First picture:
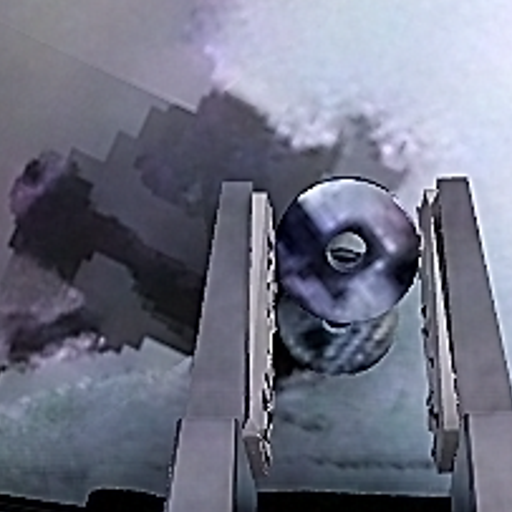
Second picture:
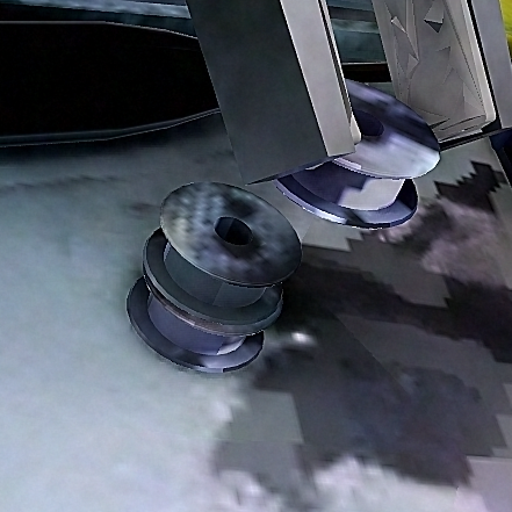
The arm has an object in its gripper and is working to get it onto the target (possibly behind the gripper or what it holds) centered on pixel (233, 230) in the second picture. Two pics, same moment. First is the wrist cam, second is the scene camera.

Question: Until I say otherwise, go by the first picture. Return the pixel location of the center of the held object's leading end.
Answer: (346, 245)
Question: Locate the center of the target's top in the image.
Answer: (337, 317)
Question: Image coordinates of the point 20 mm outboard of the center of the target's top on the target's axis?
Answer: (336, 330)
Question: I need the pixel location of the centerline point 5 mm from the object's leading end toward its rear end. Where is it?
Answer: (346, 249)
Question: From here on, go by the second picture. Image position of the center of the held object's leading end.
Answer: (339, 178)
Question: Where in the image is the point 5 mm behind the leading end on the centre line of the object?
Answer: (351, 147)
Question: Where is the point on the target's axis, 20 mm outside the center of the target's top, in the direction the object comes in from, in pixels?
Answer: (281, 126)
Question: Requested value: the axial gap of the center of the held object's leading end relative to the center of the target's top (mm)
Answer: 23.2 mm
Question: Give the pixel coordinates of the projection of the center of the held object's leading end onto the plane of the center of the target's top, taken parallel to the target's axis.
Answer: (277, 299)
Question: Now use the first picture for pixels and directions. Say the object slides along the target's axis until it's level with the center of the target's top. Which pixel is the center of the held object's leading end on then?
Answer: (346, 240)
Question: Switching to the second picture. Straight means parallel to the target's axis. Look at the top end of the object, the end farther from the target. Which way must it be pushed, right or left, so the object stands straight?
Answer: Right
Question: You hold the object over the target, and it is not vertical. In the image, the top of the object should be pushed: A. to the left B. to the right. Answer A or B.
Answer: B
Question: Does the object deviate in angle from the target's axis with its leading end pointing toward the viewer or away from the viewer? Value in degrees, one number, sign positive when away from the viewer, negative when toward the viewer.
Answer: -3
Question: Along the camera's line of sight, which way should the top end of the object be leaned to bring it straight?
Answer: Toward the camera
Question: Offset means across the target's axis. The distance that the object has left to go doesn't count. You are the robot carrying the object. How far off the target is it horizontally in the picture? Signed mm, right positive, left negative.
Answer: +9.9 mm
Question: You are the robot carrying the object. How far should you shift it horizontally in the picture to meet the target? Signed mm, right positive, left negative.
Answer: -9.9 mm
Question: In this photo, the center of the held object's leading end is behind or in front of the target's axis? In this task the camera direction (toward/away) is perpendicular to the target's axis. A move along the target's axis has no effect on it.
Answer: in front
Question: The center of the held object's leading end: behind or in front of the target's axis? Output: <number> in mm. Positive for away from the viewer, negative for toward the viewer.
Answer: -10.0
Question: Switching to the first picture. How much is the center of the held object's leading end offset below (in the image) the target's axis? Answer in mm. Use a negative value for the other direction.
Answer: -14.0
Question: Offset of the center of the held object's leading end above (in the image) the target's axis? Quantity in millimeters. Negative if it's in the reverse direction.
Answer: 14.0
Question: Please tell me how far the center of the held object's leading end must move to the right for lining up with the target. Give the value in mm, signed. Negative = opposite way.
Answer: -1.6
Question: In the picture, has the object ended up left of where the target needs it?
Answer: No
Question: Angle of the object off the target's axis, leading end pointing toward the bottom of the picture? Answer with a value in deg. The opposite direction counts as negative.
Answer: -5
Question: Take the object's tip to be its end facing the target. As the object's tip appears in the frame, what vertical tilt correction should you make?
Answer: Tip tilted down
